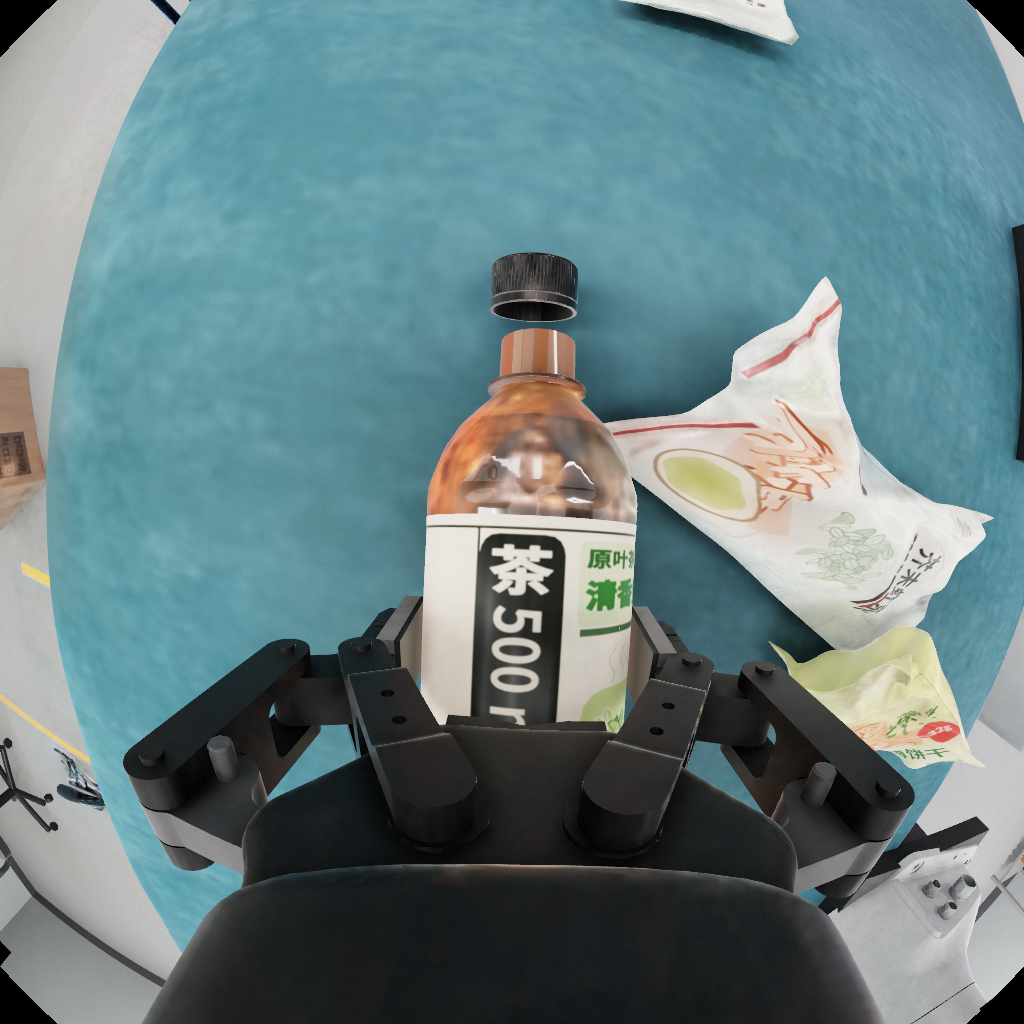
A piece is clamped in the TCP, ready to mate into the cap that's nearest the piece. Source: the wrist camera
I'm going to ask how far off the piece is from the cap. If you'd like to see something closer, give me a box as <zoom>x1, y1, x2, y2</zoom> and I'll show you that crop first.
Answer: <zoom>300, 270, 670, 640</zoom>
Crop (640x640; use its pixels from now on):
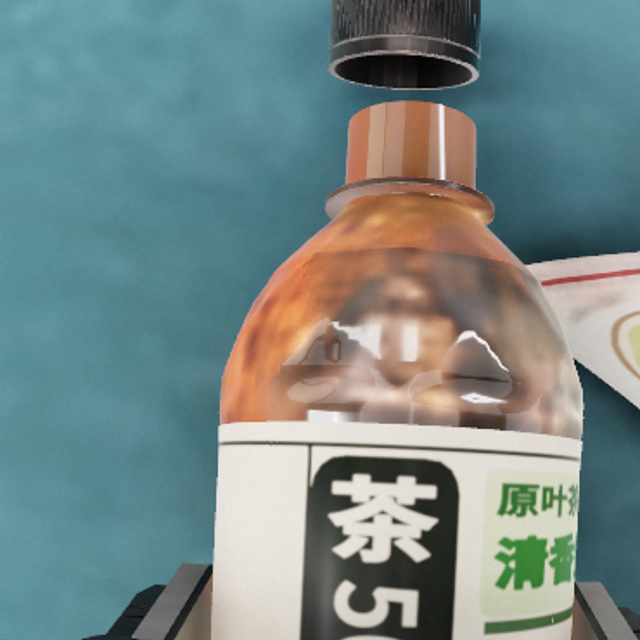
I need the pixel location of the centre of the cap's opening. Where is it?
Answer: [403, 72]
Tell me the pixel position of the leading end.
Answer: [412, 128]
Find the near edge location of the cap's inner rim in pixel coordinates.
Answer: [403, 54]
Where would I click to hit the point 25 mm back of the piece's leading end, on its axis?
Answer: [408, 249]
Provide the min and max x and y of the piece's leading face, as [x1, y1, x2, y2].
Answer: [348, 101, 475, 153]
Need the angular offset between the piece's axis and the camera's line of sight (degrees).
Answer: 65.4
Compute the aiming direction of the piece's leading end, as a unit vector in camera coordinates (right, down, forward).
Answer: [0.05, -1.00, 0.07]
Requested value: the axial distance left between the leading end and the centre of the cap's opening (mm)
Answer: 11
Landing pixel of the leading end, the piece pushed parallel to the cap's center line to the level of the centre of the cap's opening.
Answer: [414, 73]
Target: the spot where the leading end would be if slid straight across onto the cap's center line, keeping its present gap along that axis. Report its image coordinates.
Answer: [401, 128]
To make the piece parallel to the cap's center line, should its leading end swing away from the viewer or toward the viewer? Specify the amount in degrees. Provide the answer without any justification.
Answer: 13.9° toward
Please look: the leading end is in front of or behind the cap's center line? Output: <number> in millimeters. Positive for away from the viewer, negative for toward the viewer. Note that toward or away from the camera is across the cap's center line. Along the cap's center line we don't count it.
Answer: 0
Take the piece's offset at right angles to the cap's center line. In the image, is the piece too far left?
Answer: No
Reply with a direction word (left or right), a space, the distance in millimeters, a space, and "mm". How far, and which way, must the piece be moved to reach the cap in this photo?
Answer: left 2 mm
